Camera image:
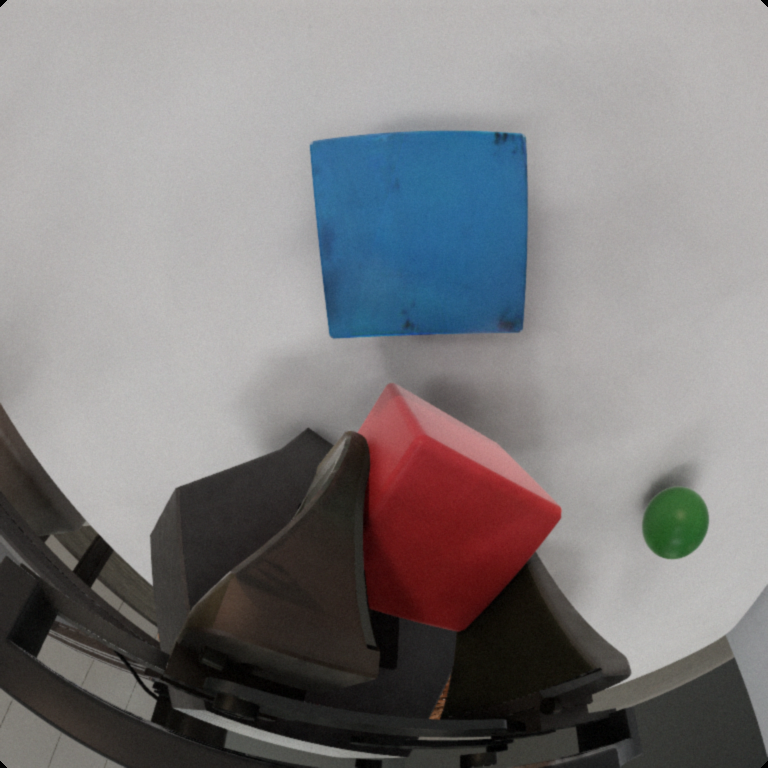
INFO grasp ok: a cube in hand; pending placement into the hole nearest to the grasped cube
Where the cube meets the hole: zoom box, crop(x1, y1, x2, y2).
crop(150, 318, 600, 768)
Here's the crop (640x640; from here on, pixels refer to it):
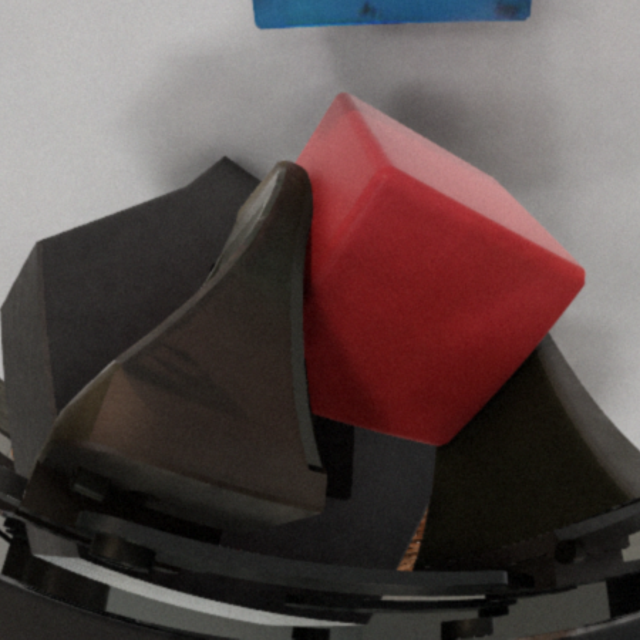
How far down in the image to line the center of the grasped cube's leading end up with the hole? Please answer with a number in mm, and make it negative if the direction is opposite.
0.6
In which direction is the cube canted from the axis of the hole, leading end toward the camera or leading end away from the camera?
toward
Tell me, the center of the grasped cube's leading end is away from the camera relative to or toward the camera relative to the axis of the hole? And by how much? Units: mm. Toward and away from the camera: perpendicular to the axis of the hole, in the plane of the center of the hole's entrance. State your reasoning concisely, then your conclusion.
Leading end at [332, 348], hole at [277, 382]
Gap along the axis ≈ 19.3 mm
Pushed straight in, it lands at [282, 377]
Its miss has a component of 6.6 px away from the camera
Scale that way ≈ 2.9 px/mm
Offset = 6.6 / 2.9 = 2.3 mm
Answer: 2.3 mm away
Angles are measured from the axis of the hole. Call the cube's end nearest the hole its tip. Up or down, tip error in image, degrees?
Down 17°
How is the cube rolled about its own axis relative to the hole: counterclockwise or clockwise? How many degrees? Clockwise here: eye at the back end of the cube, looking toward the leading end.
0°
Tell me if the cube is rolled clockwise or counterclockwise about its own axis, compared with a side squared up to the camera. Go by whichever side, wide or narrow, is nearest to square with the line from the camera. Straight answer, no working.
counterclockwise
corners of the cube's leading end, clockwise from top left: [239, 251], [394, 319], [443, 451], [231, 390]
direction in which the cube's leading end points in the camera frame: [-0.53, 0.84, 0.15]
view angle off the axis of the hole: 42°
